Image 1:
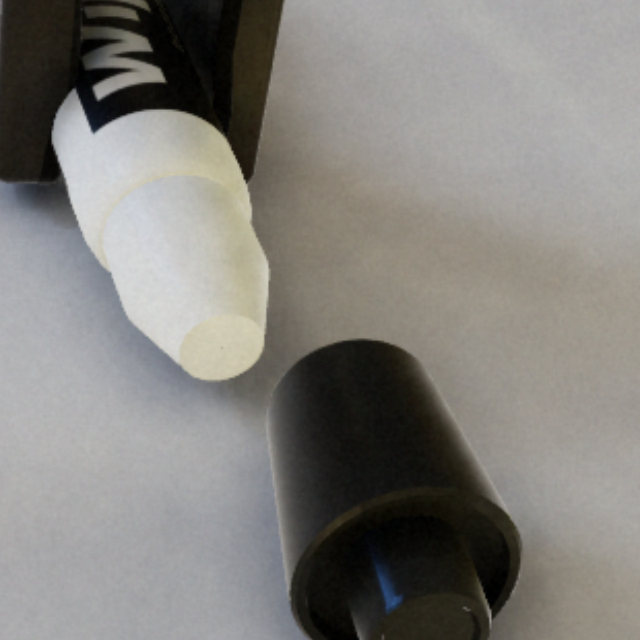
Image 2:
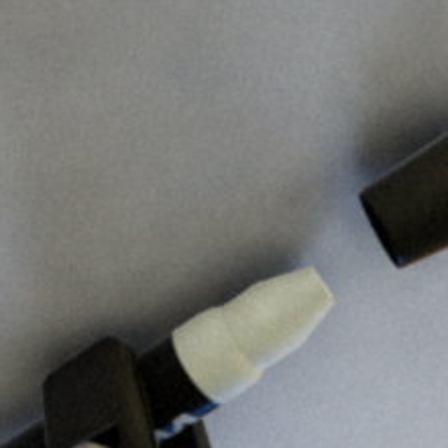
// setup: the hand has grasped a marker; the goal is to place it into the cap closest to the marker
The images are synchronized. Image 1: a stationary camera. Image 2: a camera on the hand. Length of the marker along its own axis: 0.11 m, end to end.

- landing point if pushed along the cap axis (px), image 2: (385, 250)
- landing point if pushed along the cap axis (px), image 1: (243, 432)
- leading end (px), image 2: (322, 283)
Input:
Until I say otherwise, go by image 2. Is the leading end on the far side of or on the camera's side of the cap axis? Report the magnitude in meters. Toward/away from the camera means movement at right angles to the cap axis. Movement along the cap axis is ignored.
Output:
far side, 0.009 m
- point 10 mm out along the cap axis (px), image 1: (330, 345)
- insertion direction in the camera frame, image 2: [0.88, -0.47, -0.11]
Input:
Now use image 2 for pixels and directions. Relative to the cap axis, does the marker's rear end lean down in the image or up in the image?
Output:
down
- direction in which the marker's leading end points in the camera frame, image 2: [0.81, -0.57, -0.13]
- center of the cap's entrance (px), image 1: (351, 408)
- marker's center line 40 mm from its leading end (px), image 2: (154, 395)
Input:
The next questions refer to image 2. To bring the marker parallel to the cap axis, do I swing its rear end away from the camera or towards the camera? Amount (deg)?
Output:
towards, 3°
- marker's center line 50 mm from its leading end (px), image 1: (112, 74)
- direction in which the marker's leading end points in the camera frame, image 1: [0.43, 0.63, -0.65]
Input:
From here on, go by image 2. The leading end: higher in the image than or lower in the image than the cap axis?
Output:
lower
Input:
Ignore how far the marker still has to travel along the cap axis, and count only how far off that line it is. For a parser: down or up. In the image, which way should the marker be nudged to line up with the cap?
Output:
up
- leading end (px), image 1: (221, 348)
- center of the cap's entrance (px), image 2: (380, 229)
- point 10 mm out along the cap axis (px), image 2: (329, 256)
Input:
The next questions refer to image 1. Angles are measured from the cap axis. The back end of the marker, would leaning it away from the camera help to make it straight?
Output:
Yes
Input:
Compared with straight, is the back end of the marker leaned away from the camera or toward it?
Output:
Toward the camera
